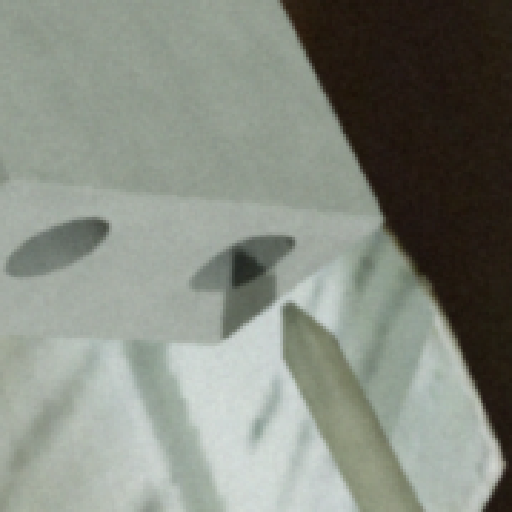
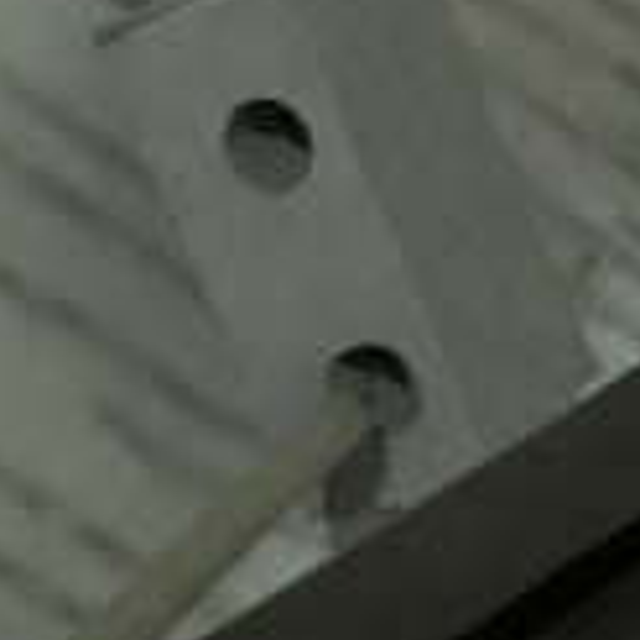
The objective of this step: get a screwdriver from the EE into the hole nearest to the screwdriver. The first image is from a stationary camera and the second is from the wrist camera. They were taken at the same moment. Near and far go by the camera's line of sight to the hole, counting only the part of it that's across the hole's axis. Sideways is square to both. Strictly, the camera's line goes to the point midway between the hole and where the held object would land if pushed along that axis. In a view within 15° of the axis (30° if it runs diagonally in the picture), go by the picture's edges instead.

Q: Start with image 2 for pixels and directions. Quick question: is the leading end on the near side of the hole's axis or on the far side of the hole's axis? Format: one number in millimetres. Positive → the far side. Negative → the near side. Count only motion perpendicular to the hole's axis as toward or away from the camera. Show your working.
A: Image 2: leading end at (368, 394), hole at (373, 391)
Image 1: leading end at (287, 303), hole at (241, 263)
Let g be the gap along the axis, d the offset away from image 2's camera, and s the offset downward in image 2
s ≈ -0.1 mm
In image 2 it looks 0.6 mm out along the axis: 0.57 g + 0.82 d = 0.6
In image 1 it looks 5.5 mm out along the axis: 0.94 g + 0.28 d + 0.2 s = 5.5
Solving: g = 7.1 mm, d = -4.2 mm
Final answer: -4.2
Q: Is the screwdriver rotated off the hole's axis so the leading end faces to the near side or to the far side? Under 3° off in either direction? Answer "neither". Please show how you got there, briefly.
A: If it were straight, the screwdriver would be seen about 35° from end-on
It's seen about 34° from end-on
Its back end leans 35 - 34 = 1° to the near side, so its leading end points to the far side
Final answer: neither
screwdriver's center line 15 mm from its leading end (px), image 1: (351, 431)
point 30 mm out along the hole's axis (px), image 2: (246, 507)
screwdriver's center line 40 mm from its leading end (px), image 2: (197, 560)
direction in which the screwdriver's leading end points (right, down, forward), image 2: [0.54, -0.38, 0.75]
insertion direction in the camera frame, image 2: [0.56, -0.38, 0.74]
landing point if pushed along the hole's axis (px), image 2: (396, 368)
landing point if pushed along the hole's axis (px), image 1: (258, 242)
